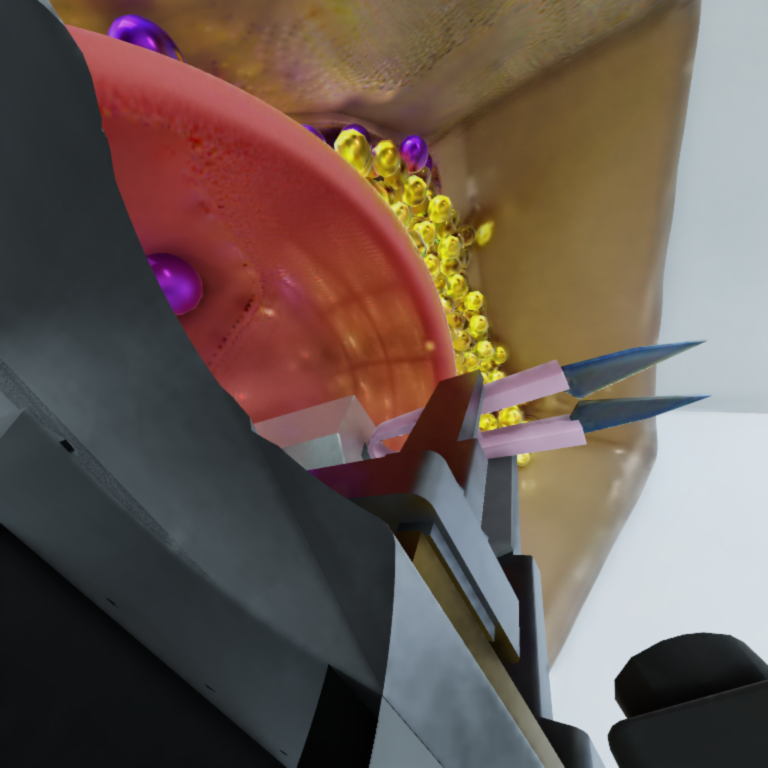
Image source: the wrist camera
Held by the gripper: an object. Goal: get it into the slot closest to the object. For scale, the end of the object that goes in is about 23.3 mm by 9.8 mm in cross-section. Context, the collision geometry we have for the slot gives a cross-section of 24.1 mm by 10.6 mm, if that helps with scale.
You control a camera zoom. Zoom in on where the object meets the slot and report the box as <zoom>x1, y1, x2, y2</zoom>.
<zoom>320, 340, 650, 670</zoom>
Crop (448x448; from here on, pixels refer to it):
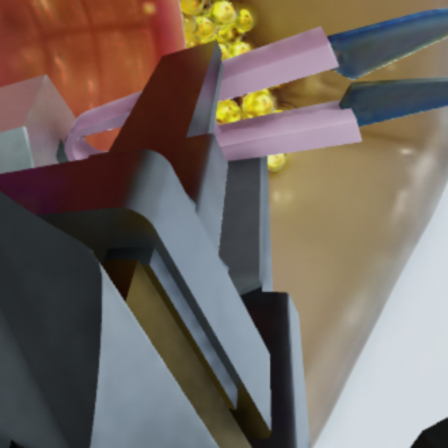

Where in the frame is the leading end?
(72, 150)

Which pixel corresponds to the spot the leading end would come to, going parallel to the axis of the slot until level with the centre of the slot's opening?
(66, 151)

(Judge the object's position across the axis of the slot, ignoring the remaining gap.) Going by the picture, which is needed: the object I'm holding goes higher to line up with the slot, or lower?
lower

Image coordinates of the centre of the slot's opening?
(71, 178)

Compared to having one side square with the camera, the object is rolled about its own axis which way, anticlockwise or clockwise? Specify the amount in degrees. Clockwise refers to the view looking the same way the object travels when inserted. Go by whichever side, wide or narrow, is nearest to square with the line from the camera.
Anticlockwise, 32°

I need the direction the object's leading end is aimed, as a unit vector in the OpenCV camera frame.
[-0.84, 0.30, 0.44]

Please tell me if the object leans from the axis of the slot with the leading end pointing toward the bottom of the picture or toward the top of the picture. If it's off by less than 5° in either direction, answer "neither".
neither

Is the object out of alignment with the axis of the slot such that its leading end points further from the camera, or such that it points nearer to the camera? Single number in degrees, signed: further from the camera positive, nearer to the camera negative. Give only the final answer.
+17

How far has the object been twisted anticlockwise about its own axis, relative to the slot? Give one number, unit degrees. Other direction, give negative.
+1

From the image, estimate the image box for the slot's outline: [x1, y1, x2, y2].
[55, 137, 85, 220]
